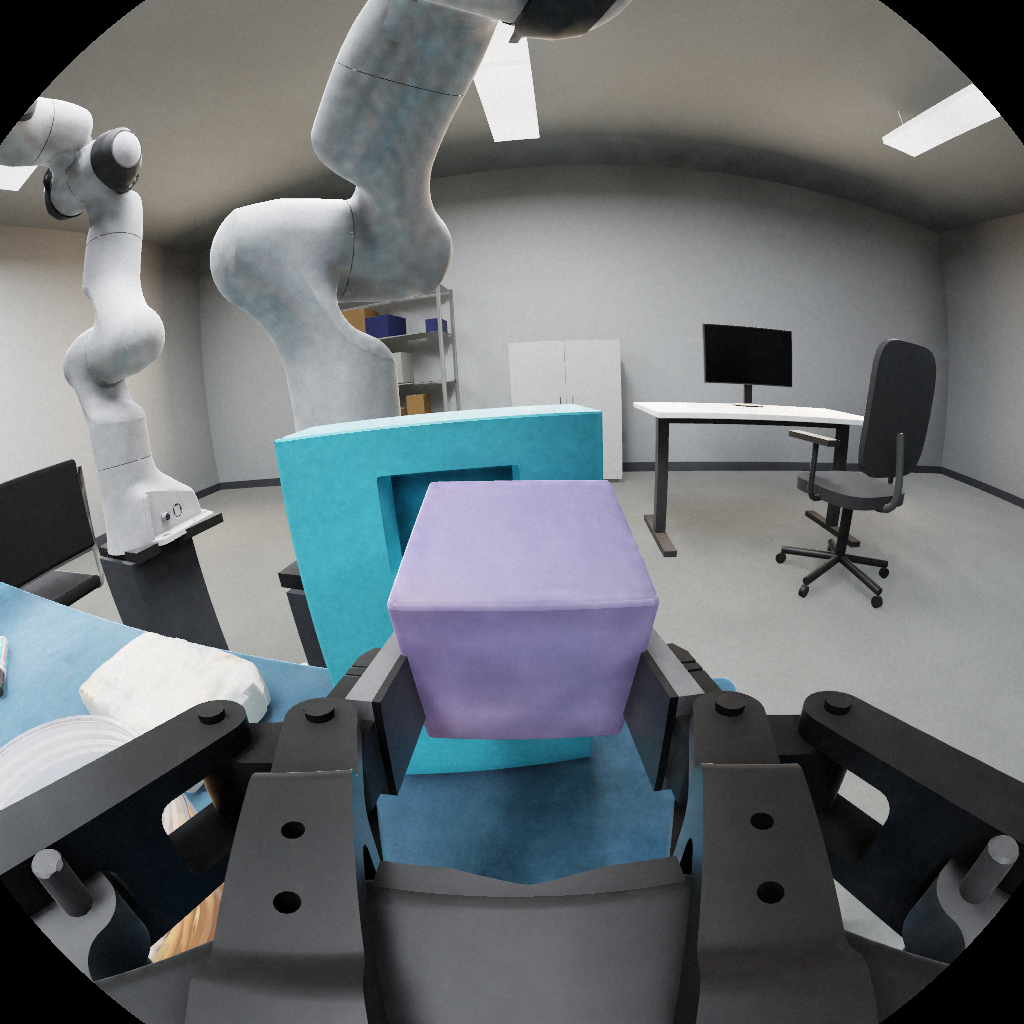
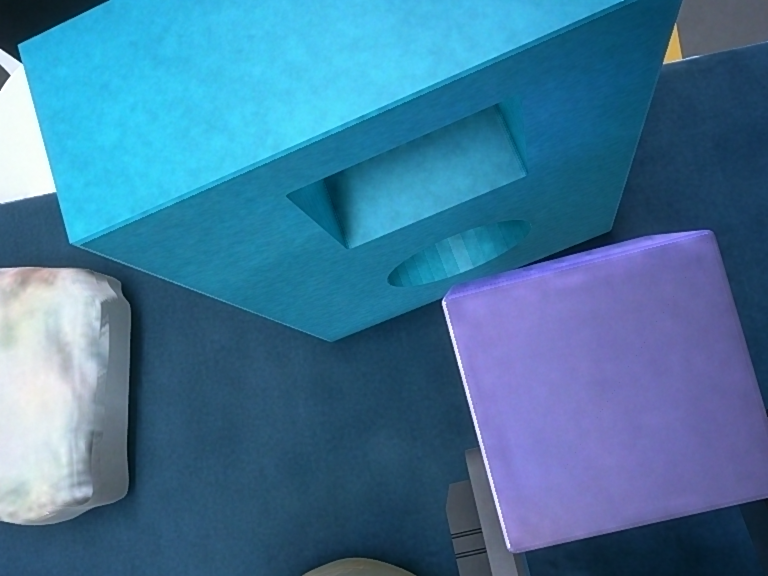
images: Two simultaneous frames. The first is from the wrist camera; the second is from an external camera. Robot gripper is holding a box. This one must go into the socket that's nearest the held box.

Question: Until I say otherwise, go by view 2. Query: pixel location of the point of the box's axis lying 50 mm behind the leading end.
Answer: (619, 483)
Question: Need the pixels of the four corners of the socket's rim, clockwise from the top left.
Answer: (284, 195), (521, 93), (528, 175), (347, 249)
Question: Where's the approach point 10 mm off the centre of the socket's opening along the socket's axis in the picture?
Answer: (435, 221)
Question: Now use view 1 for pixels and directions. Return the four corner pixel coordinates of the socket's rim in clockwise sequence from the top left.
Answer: (376, 476), (519, 464), (525, 591), (396, 602)
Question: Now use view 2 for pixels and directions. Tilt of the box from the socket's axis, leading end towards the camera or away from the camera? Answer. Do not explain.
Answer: towards
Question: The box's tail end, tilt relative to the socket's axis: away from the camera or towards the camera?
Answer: away
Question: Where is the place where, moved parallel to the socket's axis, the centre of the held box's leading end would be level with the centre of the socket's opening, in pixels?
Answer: (506, 140)
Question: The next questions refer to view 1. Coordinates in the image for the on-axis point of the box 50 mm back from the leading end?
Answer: (522, 686)
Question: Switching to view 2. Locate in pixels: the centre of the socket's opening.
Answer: (420, 183)
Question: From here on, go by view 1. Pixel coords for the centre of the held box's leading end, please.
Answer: (520, 551)
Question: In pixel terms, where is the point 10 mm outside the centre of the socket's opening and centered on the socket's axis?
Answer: (452, 547)
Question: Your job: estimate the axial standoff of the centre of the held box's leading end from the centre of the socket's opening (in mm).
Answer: 29.9 mm
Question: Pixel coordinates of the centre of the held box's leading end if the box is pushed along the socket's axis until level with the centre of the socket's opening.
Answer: (510, 521)
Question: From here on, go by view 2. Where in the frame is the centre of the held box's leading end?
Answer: (558, 260)
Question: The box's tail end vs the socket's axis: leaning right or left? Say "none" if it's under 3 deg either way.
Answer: left
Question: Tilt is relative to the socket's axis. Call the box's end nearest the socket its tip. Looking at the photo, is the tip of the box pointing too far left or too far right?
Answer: It's pointing too far right.
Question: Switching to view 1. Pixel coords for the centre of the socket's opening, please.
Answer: (453, 537)
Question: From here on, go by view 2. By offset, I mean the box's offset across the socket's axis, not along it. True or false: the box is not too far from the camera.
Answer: True
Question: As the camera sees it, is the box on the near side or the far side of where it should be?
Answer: the near side
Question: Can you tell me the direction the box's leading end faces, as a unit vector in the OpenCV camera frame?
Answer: [-0.26, -0.96, -0.01]
